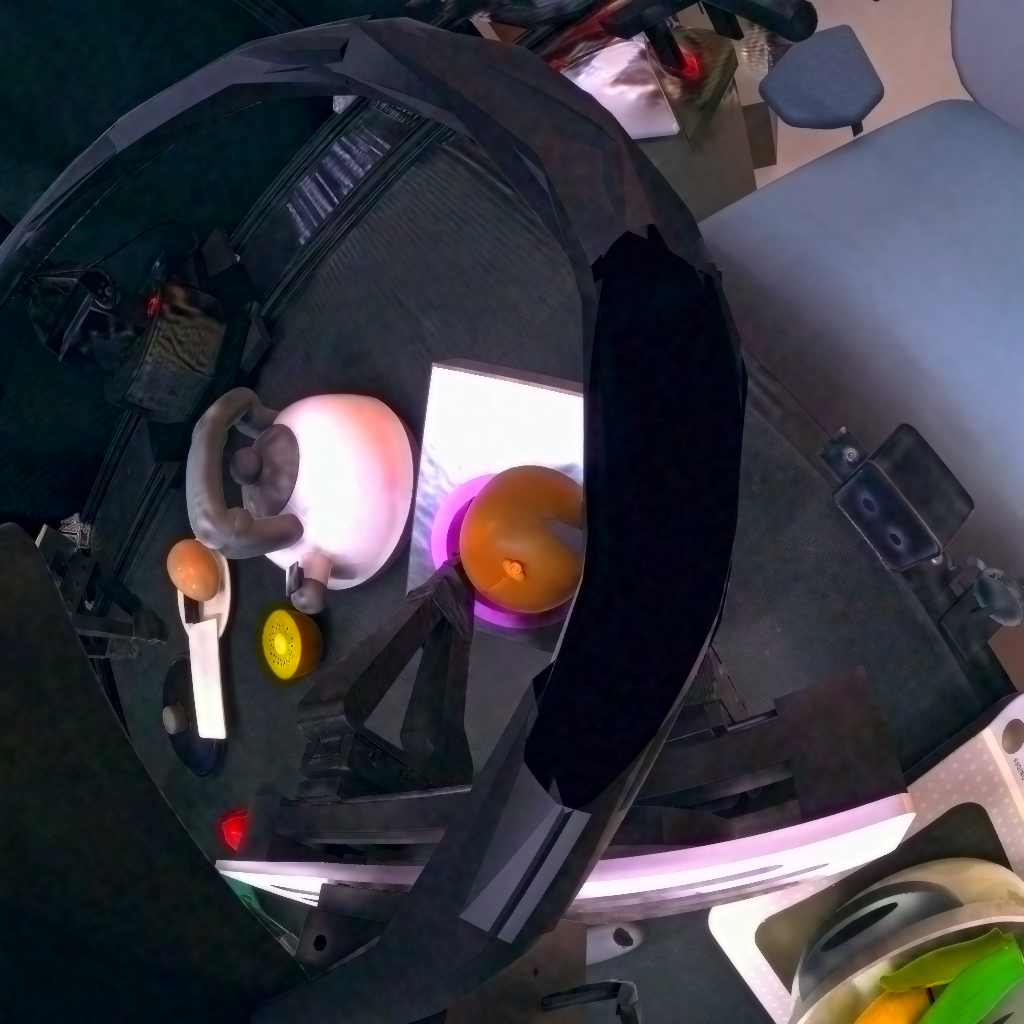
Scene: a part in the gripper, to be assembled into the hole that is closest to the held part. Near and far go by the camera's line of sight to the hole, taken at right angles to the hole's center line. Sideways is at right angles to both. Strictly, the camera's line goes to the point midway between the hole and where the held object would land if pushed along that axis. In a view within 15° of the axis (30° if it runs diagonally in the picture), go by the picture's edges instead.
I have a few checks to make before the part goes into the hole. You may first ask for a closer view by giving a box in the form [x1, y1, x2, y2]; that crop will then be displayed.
[400, 350, 710, 660]
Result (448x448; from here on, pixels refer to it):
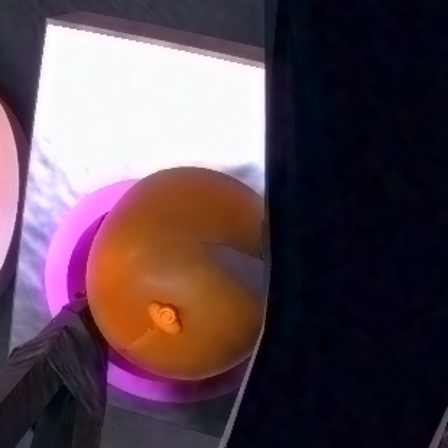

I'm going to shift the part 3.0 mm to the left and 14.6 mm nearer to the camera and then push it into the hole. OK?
Not yet. That move goes the wrong way. Shift the part 3.0 mm to the left and 14.6 mm further from the camera. Then guide it straight in.
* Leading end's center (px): (199, 257)
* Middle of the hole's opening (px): (161, 297)
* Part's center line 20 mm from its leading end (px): (179, 292)
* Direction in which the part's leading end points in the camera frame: [0.25, -0.34, 0.91]
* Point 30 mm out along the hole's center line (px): (125, 355)
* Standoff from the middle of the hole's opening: 0.4 mm
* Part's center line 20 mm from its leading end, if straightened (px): (179, 292)
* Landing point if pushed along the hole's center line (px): (199, 257)
